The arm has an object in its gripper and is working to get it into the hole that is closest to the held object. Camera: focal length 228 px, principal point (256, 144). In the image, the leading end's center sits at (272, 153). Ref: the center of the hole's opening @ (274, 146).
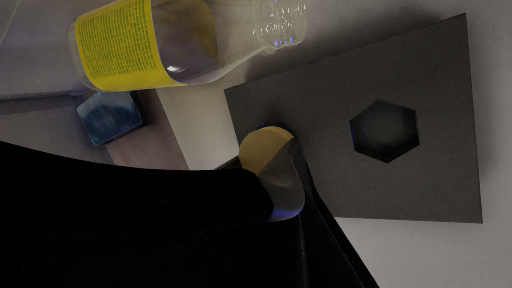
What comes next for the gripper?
Tilt the object's tail end 7° to the left and 7° toward the bottom of the picture, pivoting on its leading end. Shift the object 4.3 mm to the left. Then slide it straight in.
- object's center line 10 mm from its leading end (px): (267, 157)
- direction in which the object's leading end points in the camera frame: [0.36, -0.18, 0.91]
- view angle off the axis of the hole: 30°
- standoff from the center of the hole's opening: 12.3 mm
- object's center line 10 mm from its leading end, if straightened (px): (265, 159)
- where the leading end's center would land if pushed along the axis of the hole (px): (280, 147)
